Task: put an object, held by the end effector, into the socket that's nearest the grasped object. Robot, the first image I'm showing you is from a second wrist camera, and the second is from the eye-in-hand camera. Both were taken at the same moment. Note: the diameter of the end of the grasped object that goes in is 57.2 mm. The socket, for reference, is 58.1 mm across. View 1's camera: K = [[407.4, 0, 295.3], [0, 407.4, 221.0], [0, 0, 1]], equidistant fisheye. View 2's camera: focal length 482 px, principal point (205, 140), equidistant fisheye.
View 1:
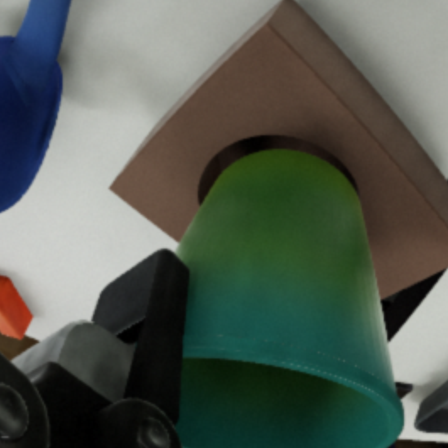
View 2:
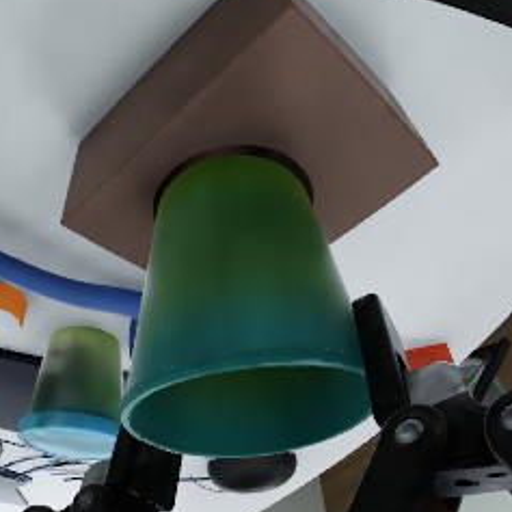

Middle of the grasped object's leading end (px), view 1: (284, 212)
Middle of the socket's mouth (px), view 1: (278, 207)
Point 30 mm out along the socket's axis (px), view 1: (265, 271)
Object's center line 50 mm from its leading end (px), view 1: (265, 333)
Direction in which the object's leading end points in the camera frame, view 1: [0.08, -0.64, 0.77]
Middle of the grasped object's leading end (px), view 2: (233, 210)
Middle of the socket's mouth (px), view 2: (234, 209)
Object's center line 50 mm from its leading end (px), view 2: (247, 334)
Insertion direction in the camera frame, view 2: [-0.06, -0.59, 0.81]
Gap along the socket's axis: 3.2 mm
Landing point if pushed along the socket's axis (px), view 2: (232, 204)
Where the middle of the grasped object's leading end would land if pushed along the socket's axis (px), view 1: (285, 206)
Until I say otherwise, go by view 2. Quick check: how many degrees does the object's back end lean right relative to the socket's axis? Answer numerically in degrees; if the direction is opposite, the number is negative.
-1
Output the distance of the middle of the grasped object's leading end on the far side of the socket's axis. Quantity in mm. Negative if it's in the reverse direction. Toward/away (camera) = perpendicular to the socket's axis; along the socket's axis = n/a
-2.8
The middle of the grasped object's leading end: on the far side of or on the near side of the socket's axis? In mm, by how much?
Near side, 2.8 mm
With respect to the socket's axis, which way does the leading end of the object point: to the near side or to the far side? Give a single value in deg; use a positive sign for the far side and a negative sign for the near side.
1
